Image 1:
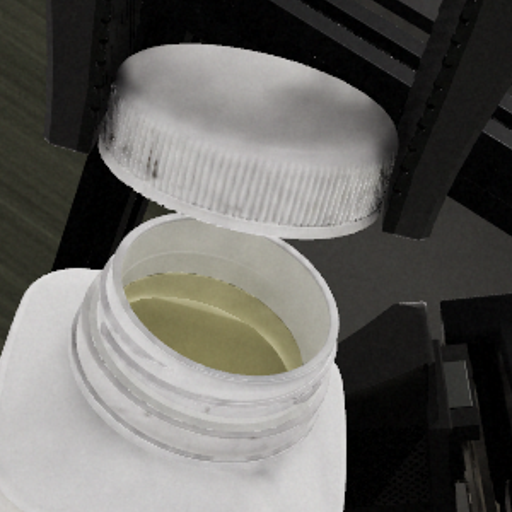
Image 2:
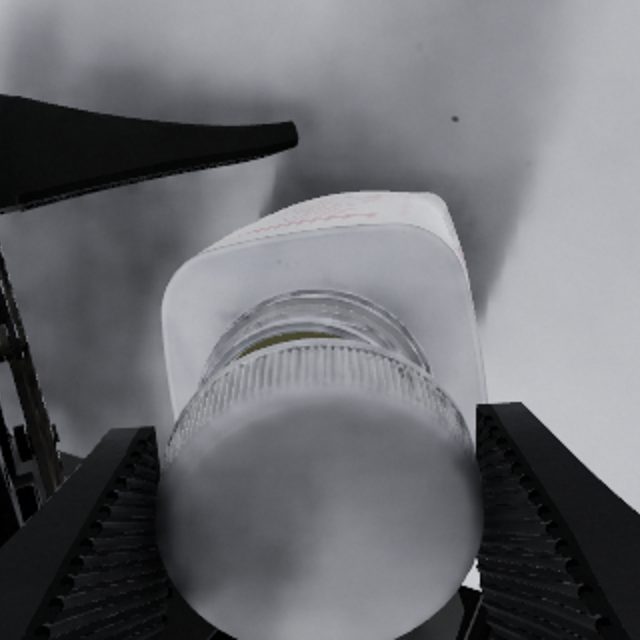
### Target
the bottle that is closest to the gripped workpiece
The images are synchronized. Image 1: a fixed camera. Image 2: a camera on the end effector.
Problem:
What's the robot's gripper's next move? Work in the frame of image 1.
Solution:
Tilt the gripped workpiece's back end 7° right and 15° to the near side, pivoting on its leading end. Shift the gripped workpiece 4.9 mm right and 2.5 mm to the far side. Then slide it straight on.
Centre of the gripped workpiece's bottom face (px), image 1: (240, 172)
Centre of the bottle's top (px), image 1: (227, 292)
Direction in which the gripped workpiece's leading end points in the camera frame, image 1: [-0.20, 0.87, 0.46]
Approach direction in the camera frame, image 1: [-0.26, 0.69, 0.67]
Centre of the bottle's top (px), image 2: (306, 435)
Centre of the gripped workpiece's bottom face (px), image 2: (321, 475)
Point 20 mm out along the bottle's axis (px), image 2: (286, 483)
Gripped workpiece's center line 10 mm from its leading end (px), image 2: (322, 526)
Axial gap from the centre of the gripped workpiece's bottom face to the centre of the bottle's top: 23.2 mm
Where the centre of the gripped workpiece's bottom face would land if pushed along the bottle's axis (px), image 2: (338, 421)
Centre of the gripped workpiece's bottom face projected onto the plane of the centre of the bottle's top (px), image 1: (192, 290)
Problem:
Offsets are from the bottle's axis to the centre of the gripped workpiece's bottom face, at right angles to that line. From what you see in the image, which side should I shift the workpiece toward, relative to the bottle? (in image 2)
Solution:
The left
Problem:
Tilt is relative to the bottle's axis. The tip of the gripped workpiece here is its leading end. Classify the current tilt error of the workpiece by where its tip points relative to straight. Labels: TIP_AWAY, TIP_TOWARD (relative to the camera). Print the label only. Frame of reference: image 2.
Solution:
TIP_TOWARD
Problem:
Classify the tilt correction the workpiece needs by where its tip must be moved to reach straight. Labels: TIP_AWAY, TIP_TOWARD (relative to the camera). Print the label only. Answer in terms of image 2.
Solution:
TIP_AWAY
